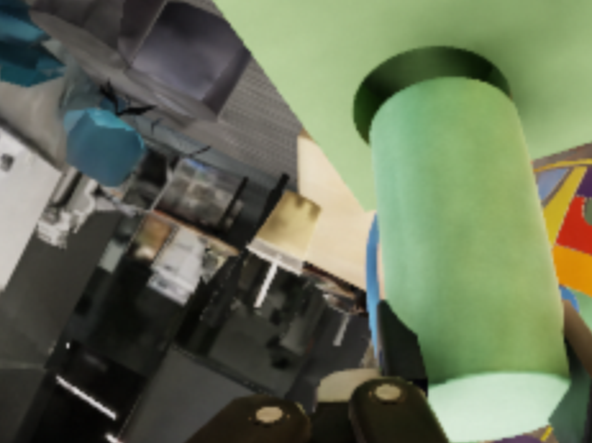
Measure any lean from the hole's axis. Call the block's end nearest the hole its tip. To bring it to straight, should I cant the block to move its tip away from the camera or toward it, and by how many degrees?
Tip away from the camera, 5°

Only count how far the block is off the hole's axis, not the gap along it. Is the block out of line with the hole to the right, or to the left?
right

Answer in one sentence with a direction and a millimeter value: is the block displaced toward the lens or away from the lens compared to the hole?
It is displaced 2.1 mm away from the lens.

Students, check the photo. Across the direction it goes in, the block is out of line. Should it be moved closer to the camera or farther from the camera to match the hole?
Closer

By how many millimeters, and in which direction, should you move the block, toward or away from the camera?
2.1 mm toward the camera
